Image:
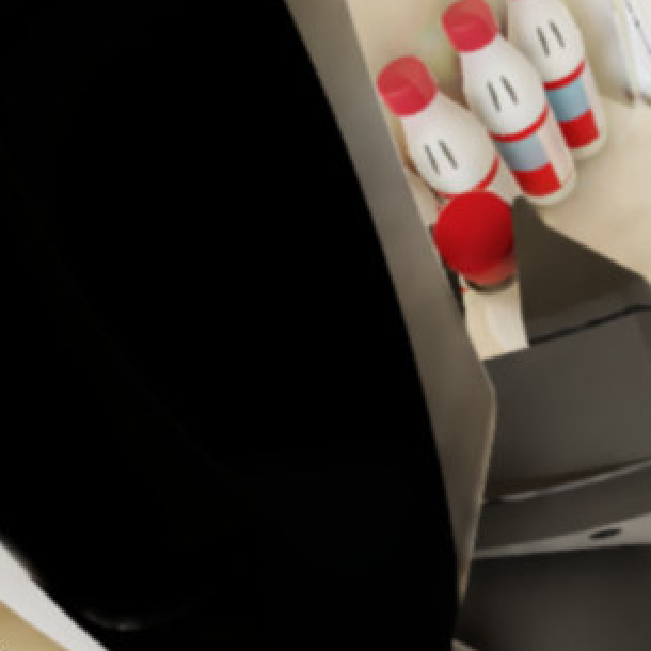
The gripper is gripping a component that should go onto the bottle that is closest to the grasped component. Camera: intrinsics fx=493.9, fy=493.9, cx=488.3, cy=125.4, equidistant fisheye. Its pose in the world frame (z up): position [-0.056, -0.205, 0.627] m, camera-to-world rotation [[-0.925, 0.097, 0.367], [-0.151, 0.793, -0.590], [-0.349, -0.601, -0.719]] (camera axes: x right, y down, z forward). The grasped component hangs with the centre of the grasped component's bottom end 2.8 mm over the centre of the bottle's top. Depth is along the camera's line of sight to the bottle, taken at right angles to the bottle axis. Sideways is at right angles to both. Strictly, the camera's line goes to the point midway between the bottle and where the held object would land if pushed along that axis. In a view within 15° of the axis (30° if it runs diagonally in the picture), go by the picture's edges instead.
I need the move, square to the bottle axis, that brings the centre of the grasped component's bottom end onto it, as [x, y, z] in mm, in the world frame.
[-1.5, 4.5, 0.0]
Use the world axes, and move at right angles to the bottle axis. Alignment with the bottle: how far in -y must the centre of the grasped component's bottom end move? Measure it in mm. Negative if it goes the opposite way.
-4.5
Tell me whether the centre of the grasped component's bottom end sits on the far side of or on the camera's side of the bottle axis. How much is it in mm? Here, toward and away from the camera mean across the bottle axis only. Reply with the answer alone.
4.2 mm to the far side
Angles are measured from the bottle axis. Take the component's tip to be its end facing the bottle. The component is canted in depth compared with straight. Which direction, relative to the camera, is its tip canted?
Away from the camera
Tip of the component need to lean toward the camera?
Yes
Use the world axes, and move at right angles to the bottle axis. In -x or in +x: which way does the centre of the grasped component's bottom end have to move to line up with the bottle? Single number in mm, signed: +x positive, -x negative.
-1.5
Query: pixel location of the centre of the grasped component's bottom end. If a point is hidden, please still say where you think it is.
(487, 242)
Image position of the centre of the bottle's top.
(493, 260)
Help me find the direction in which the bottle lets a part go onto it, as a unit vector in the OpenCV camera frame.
[0.35, 0.60, 0.72]
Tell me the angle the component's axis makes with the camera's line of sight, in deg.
23
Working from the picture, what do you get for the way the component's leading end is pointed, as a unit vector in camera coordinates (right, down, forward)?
[0.28, 0.47, 0.84]
